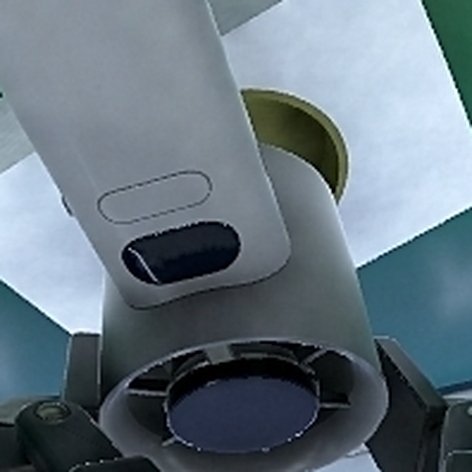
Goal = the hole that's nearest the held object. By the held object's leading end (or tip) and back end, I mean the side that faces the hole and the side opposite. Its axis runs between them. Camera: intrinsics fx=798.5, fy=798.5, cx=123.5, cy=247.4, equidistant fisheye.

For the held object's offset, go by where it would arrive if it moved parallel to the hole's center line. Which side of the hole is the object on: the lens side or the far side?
the far side
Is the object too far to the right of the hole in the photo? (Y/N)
N
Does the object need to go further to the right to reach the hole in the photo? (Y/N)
Y
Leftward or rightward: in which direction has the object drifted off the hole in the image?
Leftward
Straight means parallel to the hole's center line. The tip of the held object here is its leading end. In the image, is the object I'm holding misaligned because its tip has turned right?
Yes
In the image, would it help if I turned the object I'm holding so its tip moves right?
No
